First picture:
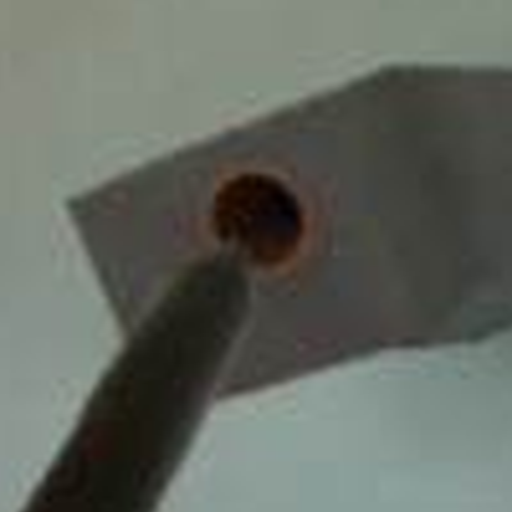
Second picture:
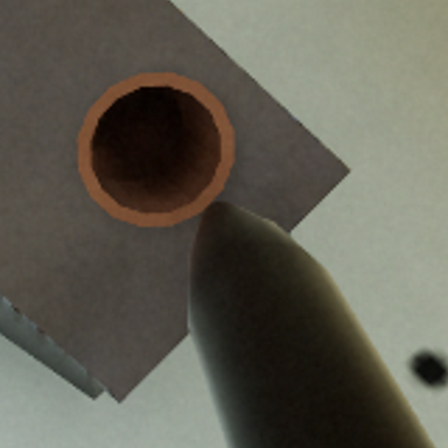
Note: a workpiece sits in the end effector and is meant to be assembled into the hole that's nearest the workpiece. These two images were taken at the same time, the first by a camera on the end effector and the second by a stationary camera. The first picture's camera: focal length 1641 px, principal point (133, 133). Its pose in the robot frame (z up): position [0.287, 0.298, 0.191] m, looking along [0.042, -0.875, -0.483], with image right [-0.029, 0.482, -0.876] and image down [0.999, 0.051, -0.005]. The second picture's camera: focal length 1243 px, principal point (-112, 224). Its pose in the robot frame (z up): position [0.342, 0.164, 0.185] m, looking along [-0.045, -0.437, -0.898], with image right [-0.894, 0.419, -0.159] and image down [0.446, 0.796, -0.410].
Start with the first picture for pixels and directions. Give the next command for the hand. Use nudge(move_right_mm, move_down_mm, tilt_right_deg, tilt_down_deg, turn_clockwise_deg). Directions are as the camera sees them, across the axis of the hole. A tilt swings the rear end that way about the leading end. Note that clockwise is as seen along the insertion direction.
nudge(-4.4, 1.3, -11, -5, 0)
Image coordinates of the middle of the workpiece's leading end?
(236, 250)
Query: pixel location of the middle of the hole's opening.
(257, 221)
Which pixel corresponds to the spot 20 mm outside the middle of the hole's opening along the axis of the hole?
(195, 260)
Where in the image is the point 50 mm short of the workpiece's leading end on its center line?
(126, 443)
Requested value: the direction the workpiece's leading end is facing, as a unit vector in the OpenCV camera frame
[0.27, -0.30, 0.91]
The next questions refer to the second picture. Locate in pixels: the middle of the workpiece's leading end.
(219, 217)
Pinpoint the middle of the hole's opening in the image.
(155, 150)
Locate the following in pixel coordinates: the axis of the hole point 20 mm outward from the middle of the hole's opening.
(193, 181)
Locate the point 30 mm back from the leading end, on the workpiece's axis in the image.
(302, 392)
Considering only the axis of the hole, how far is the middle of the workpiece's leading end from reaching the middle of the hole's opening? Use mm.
17.7 mm
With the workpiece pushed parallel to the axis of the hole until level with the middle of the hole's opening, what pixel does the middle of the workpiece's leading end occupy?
(182, 185)
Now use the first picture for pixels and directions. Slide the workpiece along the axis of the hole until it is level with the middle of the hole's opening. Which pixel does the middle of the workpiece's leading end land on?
(288, 215)
